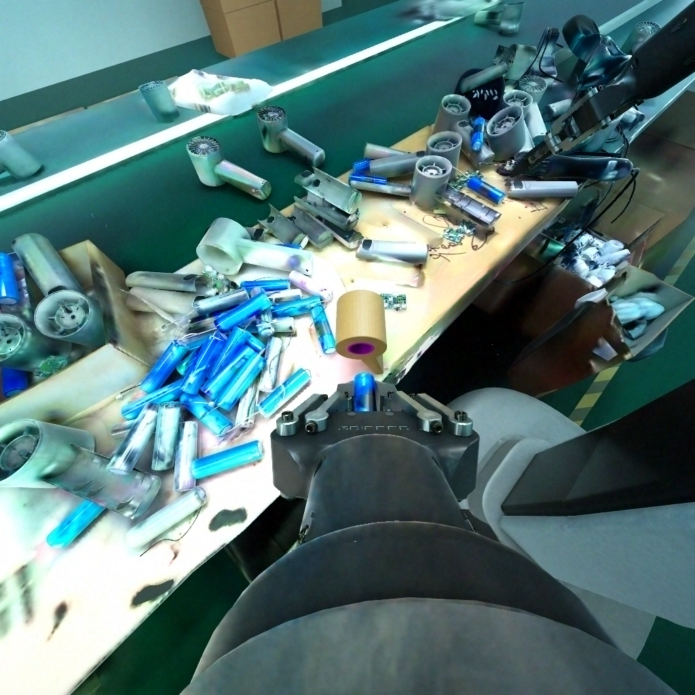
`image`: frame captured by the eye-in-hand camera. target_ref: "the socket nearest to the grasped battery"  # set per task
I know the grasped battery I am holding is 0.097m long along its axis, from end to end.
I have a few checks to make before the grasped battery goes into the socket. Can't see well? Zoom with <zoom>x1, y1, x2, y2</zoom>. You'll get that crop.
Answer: <zoom>320, 320, 430, 430</zoom>
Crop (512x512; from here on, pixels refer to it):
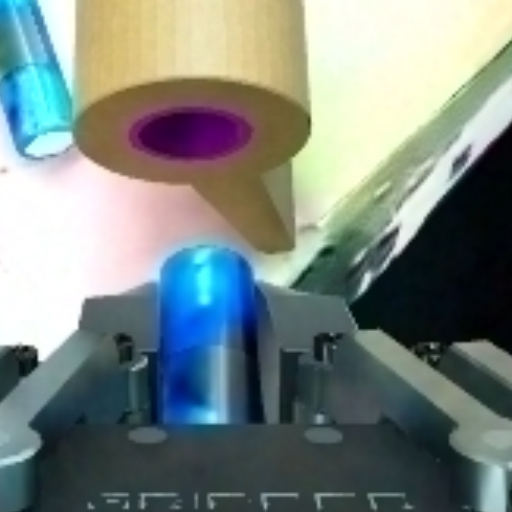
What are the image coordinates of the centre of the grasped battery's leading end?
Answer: [205, 270]
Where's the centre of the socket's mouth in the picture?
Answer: [191, 136]
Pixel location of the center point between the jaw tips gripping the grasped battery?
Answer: [205, 294]
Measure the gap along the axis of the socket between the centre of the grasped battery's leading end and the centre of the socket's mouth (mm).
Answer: 30.3 mm
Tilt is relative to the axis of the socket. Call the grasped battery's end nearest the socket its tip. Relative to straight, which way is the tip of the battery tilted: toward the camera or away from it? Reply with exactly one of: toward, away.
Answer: away
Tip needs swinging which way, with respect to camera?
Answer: Toward the camera.
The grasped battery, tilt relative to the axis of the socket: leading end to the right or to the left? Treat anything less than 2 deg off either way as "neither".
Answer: neither
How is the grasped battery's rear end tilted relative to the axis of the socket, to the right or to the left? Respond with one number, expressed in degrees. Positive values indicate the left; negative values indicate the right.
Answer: -0.2
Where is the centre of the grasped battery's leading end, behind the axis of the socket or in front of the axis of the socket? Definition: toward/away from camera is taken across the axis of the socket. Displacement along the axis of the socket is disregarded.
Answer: In front
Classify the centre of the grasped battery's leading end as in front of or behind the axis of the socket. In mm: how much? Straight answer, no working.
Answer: In front, 3.3 mm
